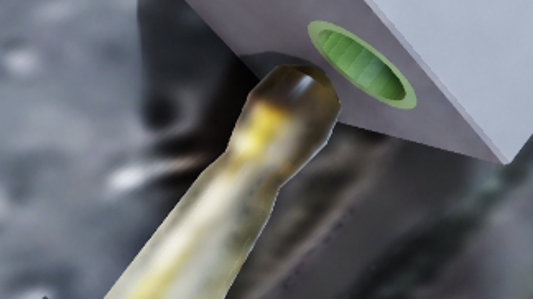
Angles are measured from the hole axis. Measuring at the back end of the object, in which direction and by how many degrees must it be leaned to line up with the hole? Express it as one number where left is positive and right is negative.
+3°
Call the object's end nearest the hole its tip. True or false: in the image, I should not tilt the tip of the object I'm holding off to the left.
True
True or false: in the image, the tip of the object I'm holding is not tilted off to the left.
False
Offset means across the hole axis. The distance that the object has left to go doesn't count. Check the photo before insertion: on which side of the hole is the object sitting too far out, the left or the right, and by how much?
The left, 3.3 mm
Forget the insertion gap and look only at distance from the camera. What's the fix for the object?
Move it toward the camera.
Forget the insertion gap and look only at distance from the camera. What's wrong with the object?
Too far from the camera.
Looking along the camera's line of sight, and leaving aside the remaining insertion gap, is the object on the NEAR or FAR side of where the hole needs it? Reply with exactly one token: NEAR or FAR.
FAR
